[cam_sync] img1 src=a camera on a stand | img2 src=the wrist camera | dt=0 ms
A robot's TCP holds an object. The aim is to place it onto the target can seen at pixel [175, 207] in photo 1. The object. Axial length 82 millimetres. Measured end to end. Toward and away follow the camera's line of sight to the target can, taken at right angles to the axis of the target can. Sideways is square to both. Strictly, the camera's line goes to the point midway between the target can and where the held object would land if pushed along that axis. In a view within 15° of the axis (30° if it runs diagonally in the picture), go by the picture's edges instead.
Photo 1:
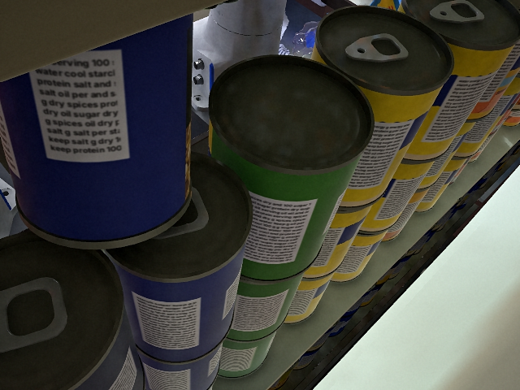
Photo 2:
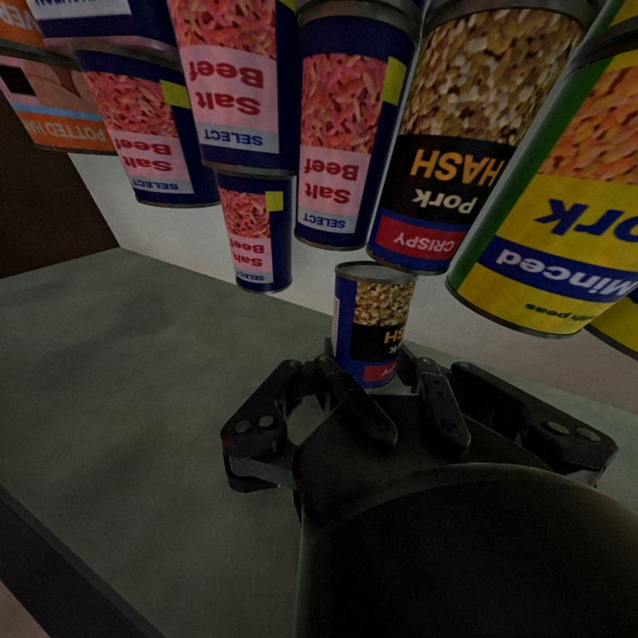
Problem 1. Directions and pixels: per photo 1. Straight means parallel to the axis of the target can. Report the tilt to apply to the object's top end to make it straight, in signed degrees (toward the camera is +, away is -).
+14°
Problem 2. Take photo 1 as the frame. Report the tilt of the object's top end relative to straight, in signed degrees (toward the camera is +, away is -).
-14°
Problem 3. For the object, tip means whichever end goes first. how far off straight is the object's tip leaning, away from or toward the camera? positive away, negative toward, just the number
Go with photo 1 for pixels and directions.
-14°
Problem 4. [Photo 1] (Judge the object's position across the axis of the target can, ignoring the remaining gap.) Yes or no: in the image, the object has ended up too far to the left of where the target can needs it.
Yes
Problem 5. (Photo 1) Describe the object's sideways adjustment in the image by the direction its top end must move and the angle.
Left, 2°
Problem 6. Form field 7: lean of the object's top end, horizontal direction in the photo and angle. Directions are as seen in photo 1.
Right, 2°
